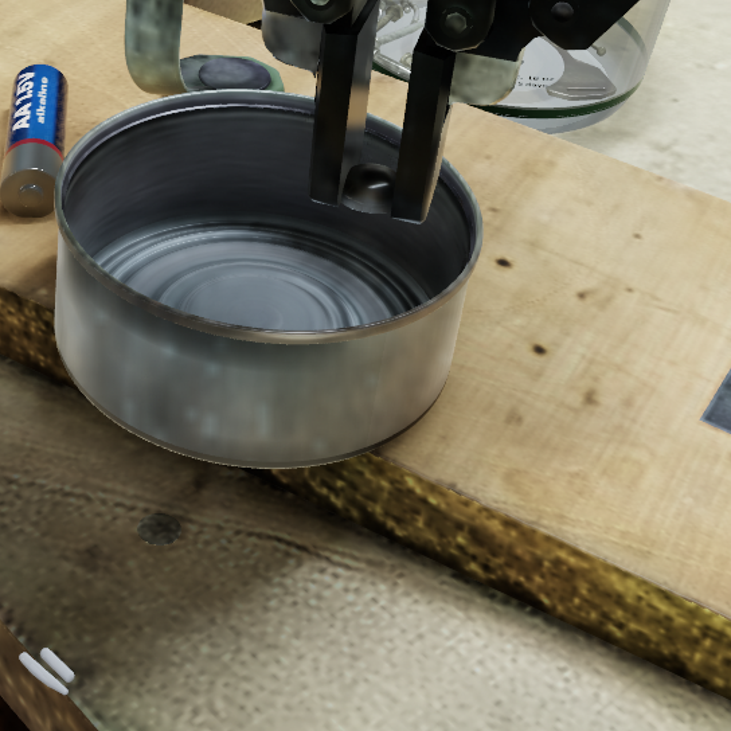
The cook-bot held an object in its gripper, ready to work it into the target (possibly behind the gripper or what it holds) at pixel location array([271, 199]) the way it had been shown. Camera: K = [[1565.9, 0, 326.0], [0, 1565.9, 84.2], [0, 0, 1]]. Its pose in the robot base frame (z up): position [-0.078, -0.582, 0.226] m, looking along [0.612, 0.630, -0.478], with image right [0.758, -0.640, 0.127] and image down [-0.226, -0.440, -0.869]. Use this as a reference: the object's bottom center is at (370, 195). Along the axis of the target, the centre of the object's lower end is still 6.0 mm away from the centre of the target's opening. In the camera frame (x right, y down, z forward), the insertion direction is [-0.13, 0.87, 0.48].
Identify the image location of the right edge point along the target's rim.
(477, 230)

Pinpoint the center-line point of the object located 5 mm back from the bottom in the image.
(373, 173)

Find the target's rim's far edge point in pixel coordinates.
(291, 99)

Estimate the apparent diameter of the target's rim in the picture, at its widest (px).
417 px

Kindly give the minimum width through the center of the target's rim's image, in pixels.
229 px

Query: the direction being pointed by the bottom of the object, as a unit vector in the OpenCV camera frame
[-0.11, 0.90, 0.43]

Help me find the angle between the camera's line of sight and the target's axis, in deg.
57 degrees

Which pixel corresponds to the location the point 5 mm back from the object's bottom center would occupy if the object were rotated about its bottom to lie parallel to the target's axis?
(374, 174)

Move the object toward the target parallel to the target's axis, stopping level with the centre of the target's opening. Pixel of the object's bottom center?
(366, 220)

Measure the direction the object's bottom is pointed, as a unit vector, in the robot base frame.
[-0.02, -0.06, -1.00]

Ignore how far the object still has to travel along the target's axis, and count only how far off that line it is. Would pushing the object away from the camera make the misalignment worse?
No

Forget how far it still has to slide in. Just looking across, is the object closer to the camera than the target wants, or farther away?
closer

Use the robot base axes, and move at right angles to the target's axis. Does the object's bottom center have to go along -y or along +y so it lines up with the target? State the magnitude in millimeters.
+y, 15.5 mm

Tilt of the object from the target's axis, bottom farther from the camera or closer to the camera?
Closer

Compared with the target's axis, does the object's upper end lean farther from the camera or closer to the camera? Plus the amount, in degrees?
Farther, 3 degrees

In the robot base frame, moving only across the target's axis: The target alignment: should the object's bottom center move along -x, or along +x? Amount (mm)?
-x, 12.1 mm

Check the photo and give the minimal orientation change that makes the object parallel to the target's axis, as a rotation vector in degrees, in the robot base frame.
[3, -1, 0]
